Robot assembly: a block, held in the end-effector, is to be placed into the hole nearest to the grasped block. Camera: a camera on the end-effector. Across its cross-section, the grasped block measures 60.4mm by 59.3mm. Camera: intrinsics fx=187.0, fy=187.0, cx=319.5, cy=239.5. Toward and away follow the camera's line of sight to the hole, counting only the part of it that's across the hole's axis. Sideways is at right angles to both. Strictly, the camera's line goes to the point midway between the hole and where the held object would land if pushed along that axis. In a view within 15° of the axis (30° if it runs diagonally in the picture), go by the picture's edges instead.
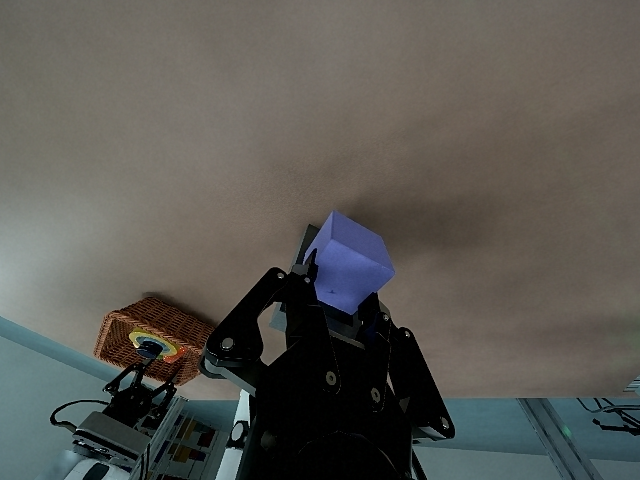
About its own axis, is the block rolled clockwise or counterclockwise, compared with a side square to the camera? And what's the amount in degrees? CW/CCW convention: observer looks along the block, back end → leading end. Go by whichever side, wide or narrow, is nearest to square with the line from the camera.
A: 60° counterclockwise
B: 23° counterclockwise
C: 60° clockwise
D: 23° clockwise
B
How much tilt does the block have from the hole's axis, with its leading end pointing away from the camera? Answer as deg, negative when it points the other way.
-4
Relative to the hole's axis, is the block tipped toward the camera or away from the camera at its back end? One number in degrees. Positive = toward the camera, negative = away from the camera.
-4
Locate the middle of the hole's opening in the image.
(328, 290)
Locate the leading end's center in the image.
(326, 281)
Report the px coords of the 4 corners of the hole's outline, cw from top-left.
(307, 259), (352, 280), (353, 327), (295, 303)
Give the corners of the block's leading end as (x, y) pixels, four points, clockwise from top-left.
(305, 252), (349, 274), (352, 316), (295, 290)
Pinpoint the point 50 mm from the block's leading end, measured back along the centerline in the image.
(353, 247)
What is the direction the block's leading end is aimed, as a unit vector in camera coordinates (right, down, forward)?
[-0.49, 0.73, 0.48]
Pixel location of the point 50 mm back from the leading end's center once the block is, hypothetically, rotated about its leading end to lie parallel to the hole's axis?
(352, 249)
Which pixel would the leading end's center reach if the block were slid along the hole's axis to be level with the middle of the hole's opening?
(323, 285)
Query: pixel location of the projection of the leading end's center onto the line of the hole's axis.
(331, 286)
